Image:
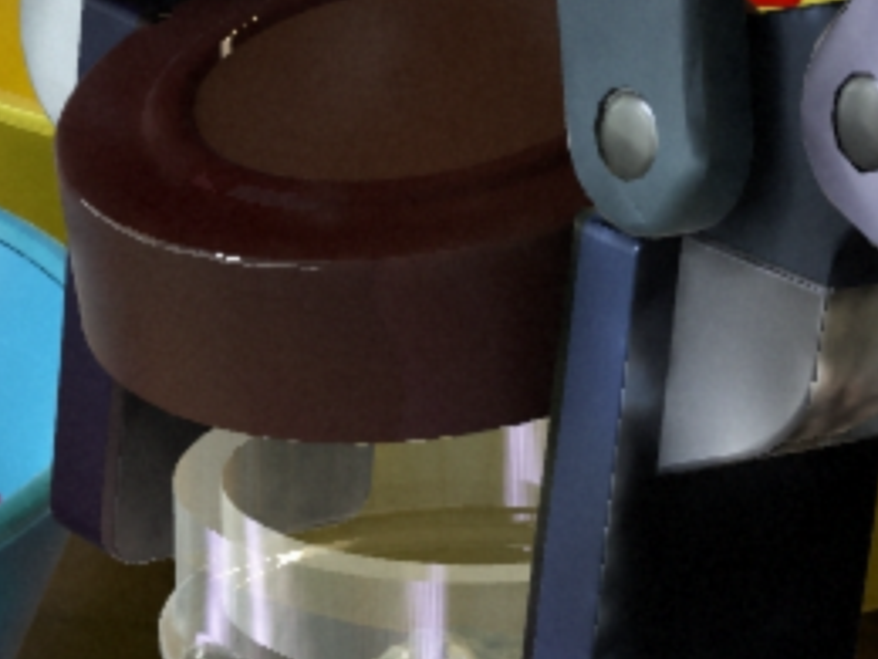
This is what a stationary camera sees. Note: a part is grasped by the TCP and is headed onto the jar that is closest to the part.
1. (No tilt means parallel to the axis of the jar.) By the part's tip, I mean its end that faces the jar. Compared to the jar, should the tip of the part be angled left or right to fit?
Left.

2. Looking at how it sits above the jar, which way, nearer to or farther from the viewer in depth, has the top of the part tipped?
Toward the viewer

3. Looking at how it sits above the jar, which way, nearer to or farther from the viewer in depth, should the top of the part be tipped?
Away from the viewer

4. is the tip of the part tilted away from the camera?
yes

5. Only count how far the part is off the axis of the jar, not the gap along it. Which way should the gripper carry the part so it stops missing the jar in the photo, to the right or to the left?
It should carry it to the right.

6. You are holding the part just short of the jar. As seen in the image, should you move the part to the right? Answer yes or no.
Yes
